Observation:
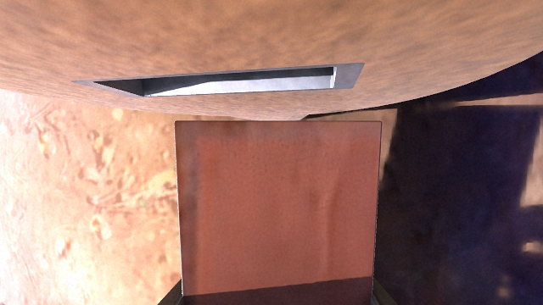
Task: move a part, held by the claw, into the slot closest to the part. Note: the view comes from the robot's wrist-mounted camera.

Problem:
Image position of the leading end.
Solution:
x=277, y=120
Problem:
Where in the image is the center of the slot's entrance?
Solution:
x=217, y=85
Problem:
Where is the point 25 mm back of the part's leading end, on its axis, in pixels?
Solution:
x=277, y=193
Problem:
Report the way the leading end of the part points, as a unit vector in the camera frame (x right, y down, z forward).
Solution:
[0.00, -0.99, -0.13]
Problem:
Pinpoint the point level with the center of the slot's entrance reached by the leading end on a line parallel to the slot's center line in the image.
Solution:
x=277, y=95
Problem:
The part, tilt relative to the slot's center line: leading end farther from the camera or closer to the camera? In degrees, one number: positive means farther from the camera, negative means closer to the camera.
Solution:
-6
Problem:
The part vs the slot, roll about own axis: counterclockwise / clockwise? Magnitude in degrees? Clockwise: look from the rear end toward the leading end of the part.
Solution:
12 deg clockwise
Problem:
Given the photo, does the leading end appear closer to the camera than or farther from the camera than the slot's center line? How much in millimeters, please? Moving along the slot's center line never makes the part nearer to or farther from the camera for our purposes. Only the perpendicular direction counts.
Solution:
11.9 mm farther
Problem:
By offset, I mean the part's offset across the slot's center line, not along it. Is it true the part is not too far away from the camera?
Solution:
No
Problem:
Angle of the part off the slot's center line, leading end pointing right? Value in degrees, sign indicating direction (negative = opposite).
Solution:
-1
